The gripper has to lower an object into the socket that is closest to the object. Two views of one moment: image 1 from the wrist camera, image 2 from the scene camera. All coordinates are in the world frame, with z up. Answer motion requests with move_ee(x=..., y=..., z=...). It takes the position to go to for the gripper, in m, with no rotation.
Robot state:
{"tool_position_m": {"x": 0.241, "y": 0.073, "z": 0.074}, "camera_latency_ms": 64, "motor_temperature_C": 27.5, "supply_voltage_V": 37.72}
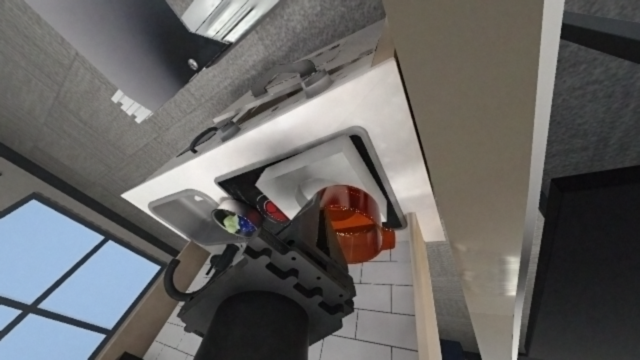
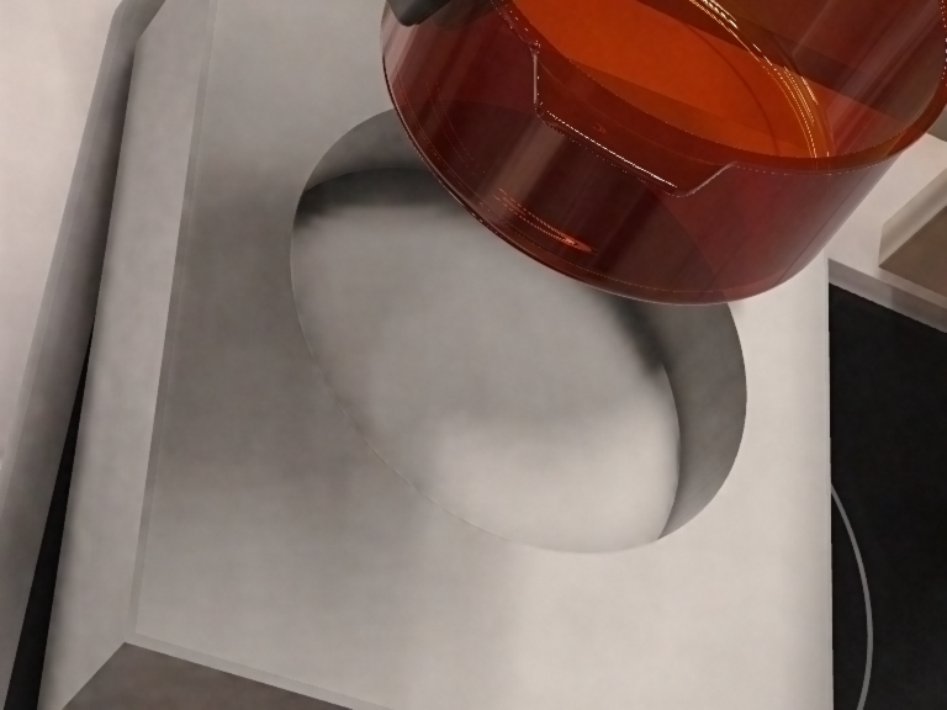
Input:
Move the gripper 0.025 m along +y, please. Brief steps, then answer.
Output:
Now at {"x": 0.241, "y": 0.073, "z": 0.074}
Move by {"x": 0.000, "y": 0.025, "z": 0.000}
x: 0.241 + 0.000 = 0.241
y: 0.073 + 0.025 = 0.098
z: 0.074 + 0.000 = 0.074
Answer: move_ee(x=0.241, y=0.098, z=0.074)
